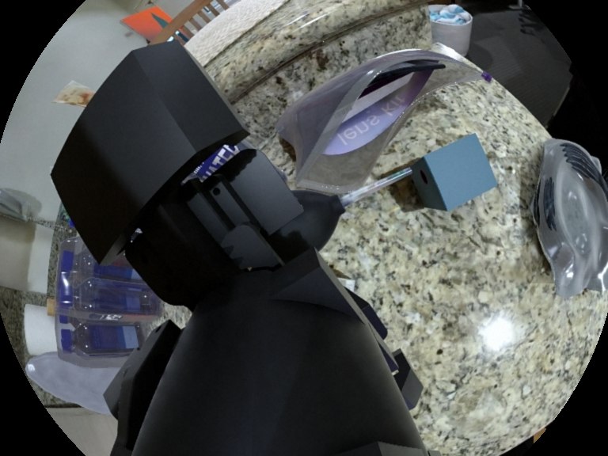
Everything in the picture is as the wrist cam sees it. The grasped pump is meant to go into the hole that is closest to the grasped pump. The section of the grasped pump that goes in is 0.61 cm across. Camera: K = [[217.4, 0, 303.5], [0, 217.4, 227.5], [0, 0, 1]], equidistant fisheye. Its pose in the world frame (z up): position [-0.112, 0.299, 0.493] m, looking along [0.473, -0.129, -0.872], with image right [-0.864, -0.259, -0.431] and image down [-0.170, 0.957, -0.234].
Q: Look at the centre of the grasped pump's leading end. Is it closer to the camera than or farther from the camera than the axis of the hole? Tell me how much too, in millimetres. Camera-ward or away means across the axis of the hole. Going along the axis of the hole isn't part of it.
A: Unclear from this view: somewhere between 12.0 mm closer and 1.0 mm closer. A closer look or another angle would help.

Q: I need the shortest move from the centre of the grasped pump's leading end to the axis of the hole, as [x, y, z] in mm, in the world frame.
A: [-3.4, 4.9, -6.7]

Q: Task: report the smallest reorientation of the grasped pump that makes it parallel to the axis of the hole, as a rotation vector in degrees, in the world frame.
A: [0, 1, -1]

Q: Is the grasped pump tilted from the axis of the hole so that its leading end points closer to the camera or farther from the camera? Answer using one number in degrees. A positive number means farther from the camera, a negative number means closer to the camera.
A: 1
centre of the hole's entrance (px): [423, 177]
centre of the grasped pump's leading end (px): [411, 169]
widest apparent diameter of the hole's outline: 15 px
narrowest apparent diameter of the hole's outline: 4 px
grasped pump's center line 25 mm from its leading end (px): [380, 184]
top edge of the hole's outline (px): [420, 170]
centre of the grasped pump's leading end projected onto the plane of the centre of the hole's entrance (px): [420, 165]
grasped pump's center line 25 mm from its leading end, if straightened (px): [380, 184]
